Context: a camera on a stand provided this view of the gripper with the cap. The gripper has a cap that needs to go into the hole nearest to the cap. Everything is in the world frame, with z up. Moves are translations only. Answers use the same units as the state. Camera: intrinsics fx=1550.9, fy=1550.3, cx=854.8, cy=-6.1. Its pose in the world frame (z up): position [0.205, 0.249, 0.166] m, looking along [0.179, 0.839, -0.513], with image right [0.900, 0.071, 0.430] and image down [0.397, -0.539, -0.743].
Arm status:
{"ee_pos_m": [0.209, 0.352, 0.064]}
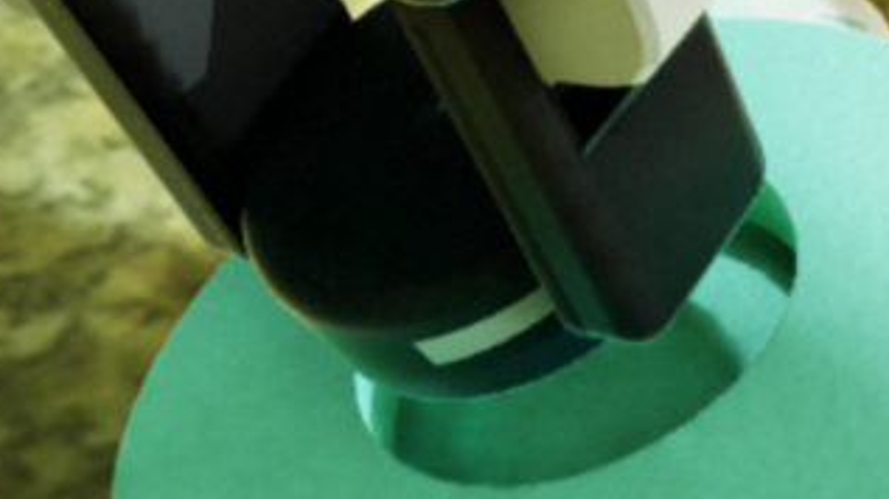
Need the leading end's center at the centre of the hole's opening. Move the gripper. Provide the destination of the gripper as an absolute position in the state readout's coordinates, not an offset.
[0.217, 0.347, 0.061]
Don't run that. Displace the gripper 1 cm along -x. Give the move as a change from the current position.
[-0.010, 0.000, 0.000]
